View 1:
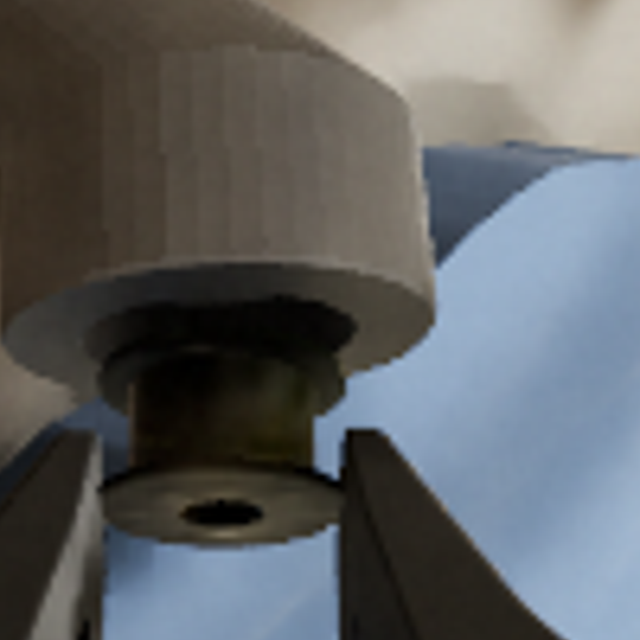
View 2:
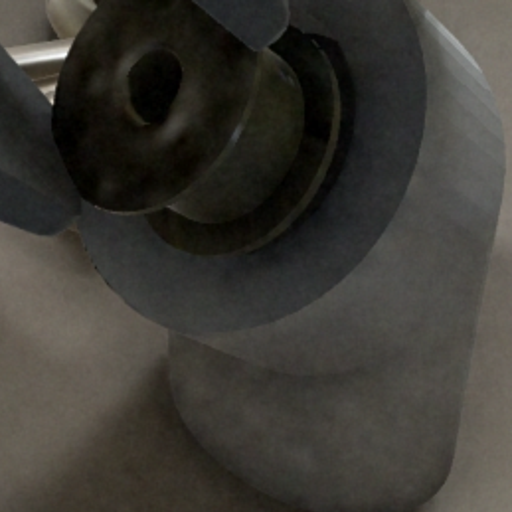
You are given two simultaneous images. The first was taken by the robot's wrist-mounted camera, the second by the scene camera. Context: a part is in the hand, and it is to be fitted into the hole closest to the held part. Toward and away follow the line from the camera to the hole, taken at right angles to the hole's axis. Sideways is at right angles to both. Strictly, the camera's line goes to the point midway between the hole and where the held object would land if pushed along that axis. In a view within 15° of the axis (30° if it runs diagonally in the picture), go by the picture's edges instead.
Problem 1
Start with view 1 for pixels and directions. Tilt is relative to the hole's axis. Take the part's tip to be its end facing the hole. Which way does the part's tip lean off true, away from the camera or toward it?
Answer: Away

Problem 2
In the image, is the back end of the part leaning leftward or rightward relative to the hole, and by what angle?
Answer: Leftward, 3°

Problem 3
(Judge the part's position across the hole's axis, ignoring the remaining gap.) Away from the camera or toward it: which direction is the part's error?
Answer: Away from the camera.

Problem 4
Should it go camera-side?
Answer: Yes.

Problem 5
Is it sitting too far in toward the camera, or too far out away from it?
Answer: Too far out away from it
